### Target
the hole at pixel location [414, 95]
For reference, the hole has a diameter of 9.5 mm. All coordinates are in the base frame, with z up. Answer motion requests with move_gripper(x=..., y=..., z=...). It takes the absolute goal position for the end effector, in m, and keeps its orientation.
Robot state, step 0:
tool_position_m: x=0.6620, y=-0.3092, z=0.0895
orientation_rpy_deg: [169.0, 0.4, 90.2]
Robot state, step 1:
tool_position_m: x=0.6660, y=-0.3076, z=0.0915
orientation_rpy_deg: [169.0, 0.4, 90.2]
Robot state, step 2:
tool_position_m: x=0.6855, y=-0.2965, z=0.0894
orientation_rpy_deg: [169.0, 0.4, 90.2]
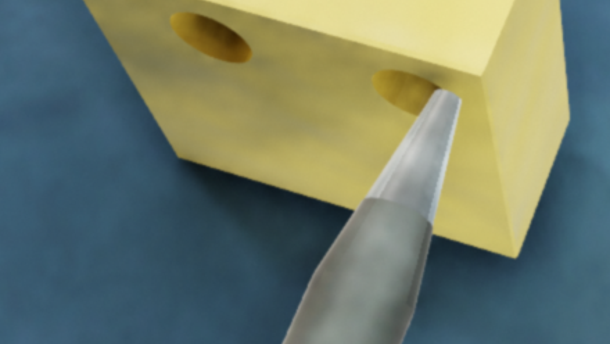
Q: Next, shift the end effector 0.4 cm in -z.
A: move_gripper(x=0.6855, y=-0.2965, z=0.0854)
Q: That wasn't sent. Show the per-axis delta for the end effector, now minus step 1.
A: x=0.0195, y=0.0111, z=-0.0021
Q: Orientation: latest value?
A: [169.0, 0.4, 90.2]
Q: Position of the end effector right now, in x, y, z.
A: x=0.6855, y=-0.2965, z=0.0894
